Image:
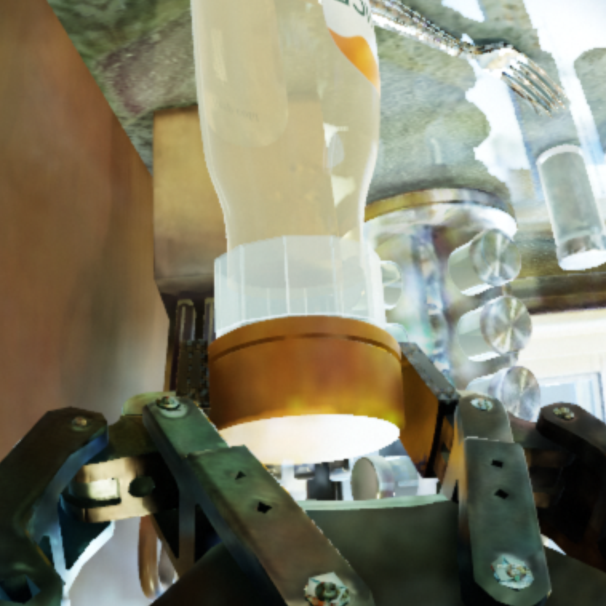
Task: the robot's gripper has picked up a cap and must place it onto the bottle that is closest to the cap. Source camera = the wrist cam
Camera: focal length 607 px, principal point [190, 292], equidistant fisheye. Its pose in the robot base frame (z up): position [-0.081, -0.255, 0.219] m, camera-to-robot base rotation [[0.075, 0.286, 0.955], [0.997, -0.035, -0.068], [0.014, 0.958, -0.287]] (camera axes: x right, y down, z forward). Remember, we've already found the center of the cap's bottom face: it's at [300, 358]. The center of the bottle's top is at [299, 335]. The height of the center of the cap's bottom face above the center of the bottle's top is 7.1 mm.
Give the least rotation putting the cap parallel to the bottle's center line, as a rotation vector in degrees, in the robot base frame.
[-1, 13, 0]
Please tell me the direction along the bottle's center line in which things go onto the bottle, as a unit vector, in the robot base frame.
[0.00, 0.00, -1.00]
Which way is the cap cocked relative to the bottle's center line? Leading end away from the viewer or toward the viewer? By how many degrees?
13° away
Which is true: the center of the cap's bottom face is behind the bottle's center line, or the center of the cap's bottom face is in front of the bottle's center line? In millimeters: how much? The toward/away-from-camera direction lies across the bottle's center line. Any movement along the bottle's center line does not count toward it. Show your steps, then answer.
Leading end at [300, 358], bottle at [299, 335]
Gap along the axis ≈ 7.1 mm
Pushed straight on, it lands at [299, 333]
Its miss has a component of 2.0 px toward the viewer
Scale that way ≈ 0.78 px/mm
Offset = 2.0 / 0.78 = 2.6 mm
=> 2.6 mm in front
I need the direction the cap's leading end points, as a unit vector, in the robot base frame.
[0.23, 0.03, -0.97]
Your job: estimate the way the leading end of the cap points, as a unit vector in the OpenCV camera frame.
[0.03, -0.87, 0.49]
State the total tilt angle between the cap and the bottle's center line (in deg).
13
